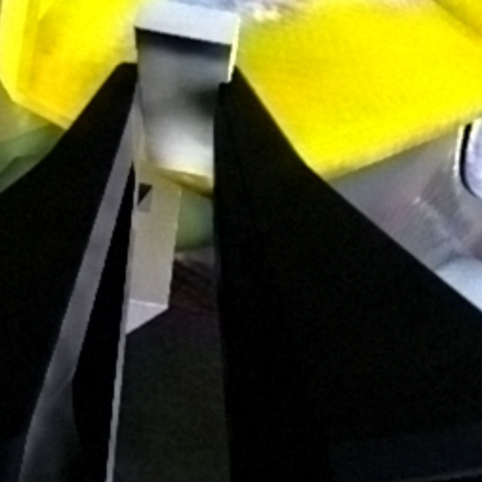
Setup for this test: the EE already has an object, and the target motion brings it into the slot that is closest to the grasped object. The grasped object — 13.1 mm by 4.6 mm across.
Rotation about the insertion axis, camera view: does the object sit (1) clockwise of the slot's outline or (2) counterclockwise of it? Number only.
1
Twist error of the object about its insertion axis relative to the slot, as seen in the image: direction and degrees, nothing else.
clockwise 4.6°
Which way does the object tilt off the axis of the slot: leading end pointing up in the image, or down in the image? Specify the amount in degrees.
3.0° up
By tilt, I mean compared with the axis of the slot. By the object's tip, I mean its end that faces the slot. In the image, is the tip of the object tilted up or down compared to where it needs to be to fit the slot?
up
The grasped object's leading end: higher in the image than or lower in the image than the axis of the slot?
lower
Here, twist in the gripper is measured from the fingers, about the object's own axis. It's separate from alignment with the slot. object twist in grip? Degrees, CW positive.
+10.3°
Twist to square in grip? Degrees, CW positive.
-10.3°
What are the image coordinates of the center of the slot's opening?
(117, 192)
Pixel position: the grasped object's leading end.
(182, 160)
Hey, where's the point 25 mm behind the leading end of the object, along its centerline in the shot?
(184, 110)
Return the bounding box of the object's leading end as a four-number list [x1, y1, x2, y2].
[146, 142, 218, 177]
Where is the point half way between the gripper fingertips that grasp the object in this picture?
(177, 92)
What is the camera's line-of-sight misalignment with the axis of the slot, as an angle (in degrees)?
21.6
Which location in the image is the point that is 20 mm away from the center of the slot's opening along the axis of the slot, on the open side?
(138, 161)
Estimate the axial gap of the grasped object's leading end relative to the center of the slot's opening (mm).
28
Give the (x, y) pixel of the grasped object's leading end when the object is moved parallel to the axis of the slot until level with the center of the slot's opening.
(148, 203)
